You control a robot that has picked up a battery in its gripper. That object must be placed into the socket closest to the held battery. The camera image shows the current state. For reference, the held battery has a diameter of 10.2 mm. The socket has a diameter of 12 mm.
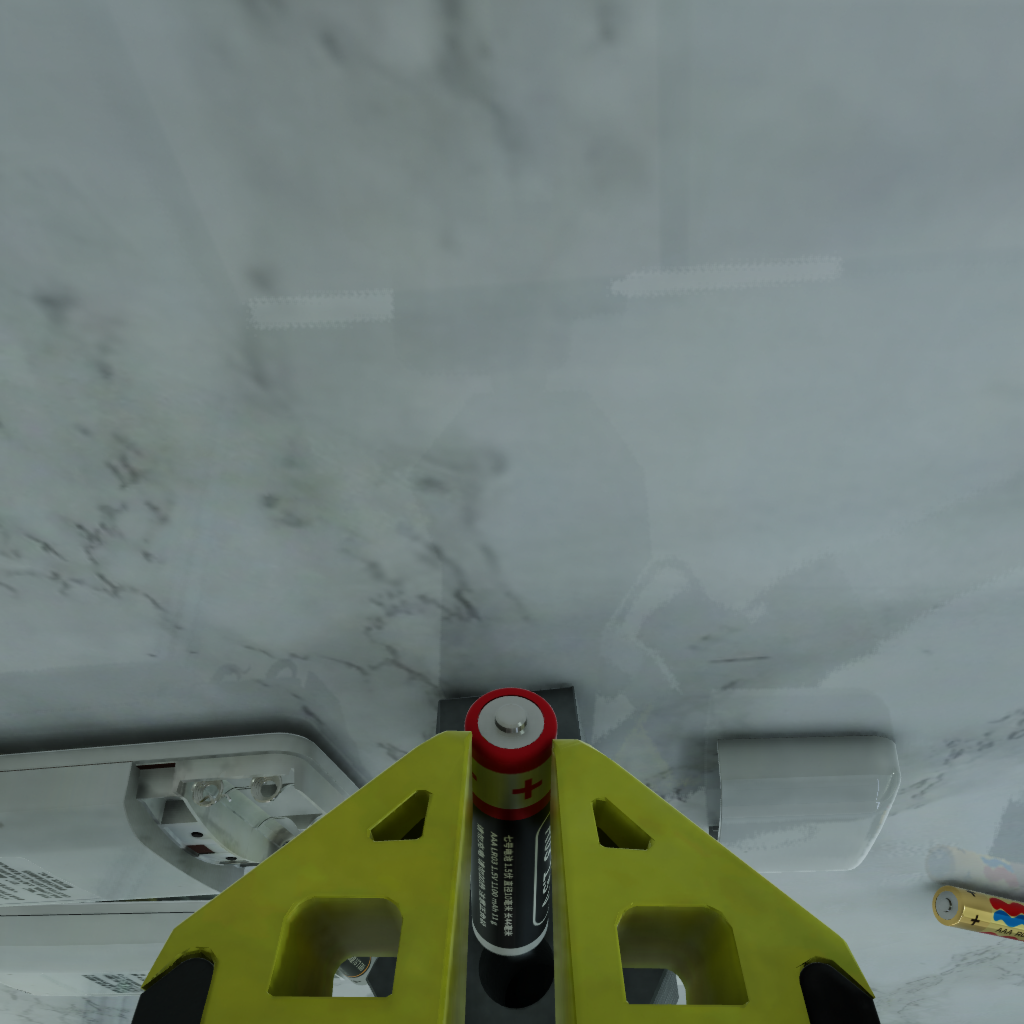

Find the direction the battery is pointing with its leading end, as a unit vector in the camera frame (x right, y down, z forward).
[0.00, 0.75, 0.66]
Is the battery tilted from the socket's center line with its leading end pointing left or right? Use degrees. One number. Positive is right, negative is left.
-8
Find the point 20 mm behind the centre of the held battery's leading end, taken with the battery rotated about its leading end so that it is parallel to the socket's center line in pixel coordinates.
[485, 882]
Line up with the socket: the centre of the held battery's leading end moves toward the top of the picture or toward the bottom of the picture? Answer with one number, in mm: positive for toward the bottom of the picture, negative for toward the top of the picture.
-0.2
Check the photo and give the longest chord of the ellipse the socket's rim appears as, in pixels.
82
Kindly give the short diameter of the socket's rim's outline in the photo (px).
76
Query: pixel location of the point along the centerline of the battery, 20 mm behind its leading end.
[510, 840]
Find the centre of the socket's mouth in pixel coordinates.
[516, 966]
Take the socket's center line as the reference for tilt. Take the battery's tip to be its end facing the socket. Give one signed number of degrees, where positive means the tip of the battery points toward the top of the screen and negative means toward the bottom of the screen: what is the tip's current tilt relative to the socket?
-15
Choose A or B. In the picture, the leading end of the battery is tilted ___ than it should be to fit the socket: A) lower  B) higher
A
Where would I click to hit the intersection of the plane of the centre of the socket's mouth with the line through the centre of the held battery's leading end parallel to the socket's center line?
[536, 967]
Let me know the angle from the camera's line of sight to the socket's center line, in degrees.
14
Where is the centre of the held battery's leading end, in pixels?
[510, 923]
